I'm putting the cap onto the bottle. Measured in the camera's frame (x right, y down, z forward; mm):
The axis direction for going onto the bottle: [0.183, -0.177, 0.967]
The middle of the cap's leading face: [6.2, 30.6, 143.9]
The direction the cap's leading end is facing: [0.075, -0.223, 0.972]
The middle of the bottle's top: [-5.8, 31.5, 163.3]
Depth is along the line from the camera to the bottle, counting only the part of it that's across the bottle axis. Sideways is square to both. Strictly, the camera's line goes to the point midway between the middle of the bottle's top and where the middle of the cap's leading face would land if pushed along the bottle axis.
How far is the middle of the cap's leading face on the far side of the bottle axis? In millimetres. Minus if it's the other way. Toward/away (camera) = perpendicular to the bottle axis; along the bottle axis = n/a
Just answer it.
-10.3

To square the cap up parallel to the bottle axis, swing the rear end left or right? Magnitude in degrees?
Left, 7°

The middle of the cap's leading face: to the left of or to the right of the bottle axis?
Right
